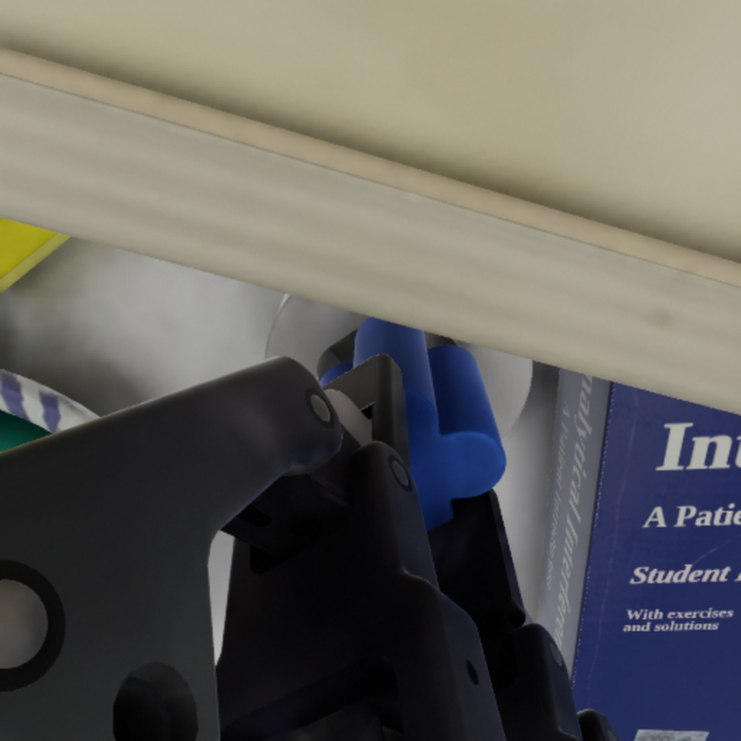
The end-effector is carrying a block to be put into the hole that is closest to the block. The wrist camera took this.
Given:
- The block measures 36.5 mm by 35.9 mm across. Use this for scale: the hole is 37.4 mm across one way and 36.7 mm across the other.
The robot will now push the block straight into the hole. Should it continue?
No. Roll the block 19° clockwise, as seen from its rear end. Then slide it straight in.
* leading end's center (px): (398, 381)
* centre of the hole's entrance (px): (397, 377)
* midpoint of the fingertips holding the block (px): (401, 447)
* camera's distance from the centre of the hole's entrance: 17.0 cm
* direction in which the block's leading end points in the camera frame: [0.01, -0.48, 0.88]
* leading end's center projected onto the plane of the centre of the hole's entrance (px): (397, 376)
